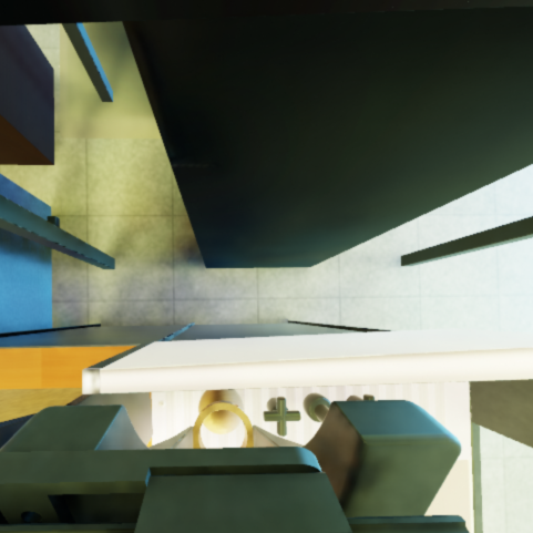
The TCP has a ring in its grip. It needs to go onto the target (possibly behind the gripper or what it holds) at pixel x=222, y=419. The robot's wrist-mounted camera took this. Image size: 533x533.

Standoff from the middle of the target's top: 0.0157 m
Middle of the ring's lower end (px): (222, 431)
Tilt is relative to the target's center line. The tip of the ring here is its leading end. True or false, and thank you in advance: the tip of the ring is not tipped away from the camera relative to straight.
False
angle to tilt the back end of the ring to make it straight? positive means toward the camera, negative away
-18°
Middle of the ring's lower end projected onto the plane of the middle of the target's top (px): (221, 420)
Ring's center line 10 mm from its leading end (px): (222, 434)
